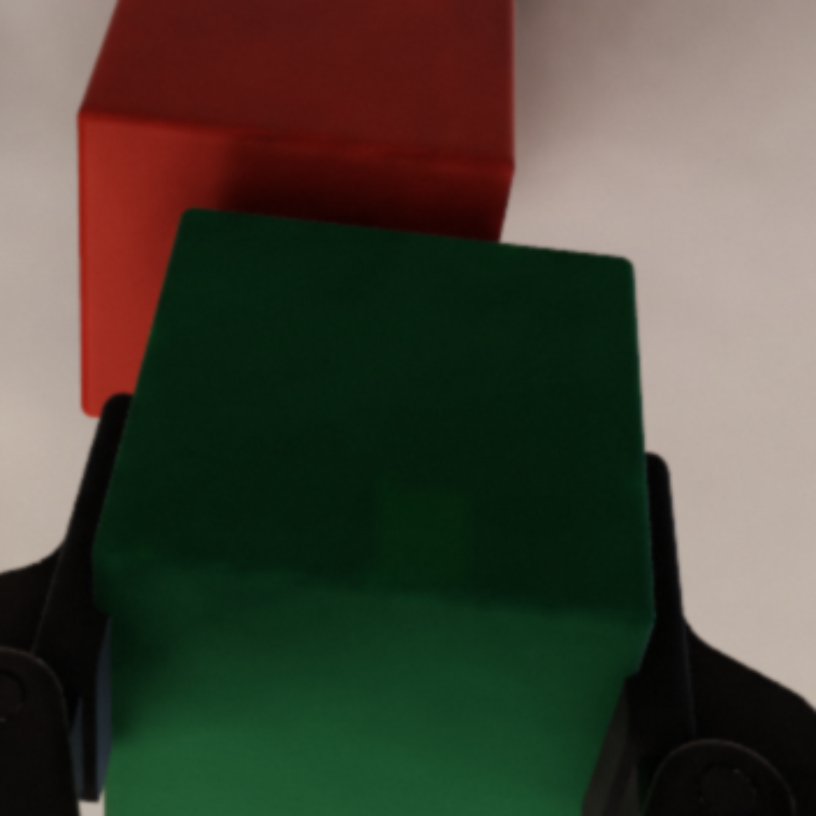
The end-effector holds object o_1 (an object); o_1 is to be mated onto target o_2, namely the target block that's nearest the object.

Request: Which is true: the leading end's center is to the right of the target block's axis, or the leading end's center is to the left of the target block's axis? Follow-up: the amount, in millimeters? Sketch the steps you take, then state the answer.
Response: Leading end at (387, 382), target block at (279, 304)
Gap along the axis ≈ 6.3 mm
Pushed straight on, it lands at (390, 346)
Its miss has a component of 115.5 px to the right
Scale that way ≈ 8.22 px/mm
Offset = 115.5 / 8.22 = 14.1 mm
Final answer: 14.1 mm right
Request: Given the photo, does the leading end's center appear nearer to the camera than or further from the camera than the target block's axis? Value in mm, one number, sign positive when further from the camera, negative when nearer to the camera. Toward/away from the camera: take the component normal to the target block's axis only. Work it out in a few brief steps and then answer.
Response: Leading end at (387, 382), target block at (279, 304)
Gap along the axis ≈ 6.3 mm
Pushed straight on, it lands at (390, 346)
Its miss has a component of 28.2 px further from the camera
Scale that way ≈ 6.08 px/mm
Offset = 28.2 / 6.08 = 4.6 mm
Final answer: 4.6
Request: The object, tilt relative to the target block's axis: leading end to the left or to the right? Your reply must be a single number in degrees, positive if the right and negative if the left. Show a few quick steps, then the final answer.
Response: Leading end at (387, 382)
30 mm back along its center line: (367, 580)
If it were straight, that would be at (371, 578)
The difference has a component of 3.8 px to the left
At about 9.44 px/mm, that's 3.8 / 9.44 = 0.4 mm
Its tail end leans asin(0.4 / 30) = 1° that way, so its leading end points to the right
Final answer: 1
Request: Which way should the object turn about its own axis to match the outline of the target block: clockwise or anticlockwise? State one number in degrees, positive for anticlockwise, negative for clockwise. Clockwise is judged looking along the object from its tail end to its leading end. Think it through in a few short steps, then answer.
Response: Across its leading end, its midline runs from (180, 357) to (596, 406)
Matched to the target block, that would run from (180, 354) to (596, 410)
So it's rolled about 1° anticlockwise
Final answer: -1
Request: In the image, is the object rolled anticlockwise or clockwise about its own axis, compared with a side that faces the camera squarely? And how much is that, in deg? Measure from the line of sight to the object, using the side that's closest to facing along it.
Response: 1° clockwise
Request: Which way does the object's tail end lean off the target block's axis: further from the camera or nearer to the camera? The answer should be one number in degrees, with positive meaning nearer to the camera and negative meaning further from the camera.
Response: -1
